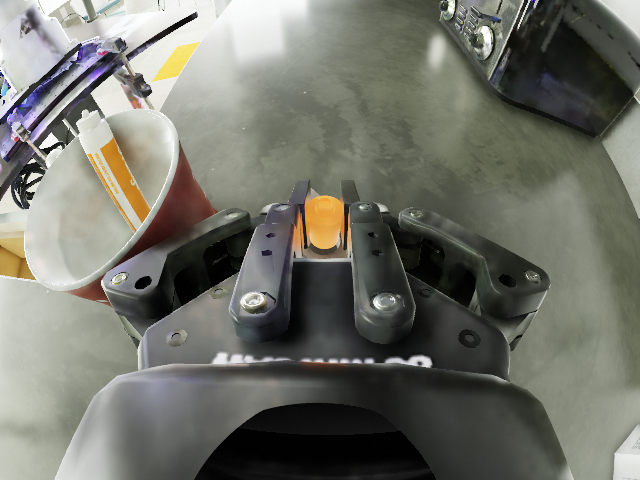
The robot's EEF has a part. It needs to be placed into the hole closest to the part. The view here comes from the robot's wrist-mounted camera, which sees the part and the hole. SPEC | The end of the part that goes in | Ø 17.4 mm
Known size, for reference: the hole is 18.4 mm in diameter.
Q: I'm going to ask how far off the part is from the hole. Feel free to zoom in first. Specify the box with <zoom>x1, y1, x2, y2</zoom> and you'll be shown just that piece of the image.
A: <zoom>270, 190, 370, 290</zoom>
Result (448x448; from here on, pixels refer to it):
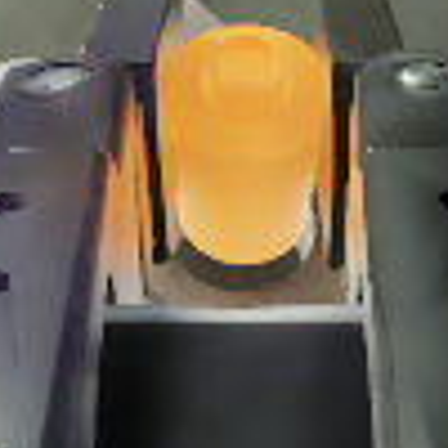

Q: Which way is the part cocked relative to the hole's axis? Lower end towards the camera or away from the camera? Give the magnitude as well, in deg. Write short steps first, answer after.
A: Lower end at x=243, y=208
20 mm back along its center line: x=246, y=106
If it were straight, that would be at x=249, y=128
The difference has a component of 22.8 px away from the camera
At about 8.21 px/mm, that's 22.8 / 8.21 = 2.8 mm
Its tail end leans asin(2.8 / 20) = 8° that way, so its lower end points towards the camera
So: towards, 8°
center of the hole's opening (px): x=240, y=223
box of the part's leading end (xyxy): [178, 155, 307, 264]
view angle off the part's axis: 33°
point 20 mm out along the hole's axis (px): x=246, y=147
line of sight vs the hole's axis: 24°
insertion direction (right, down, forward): [-0.02, 0.41, 0.91]
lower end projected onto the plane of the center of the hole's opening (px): x=241, y=225
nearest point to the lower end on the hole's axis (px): x=241, y=206
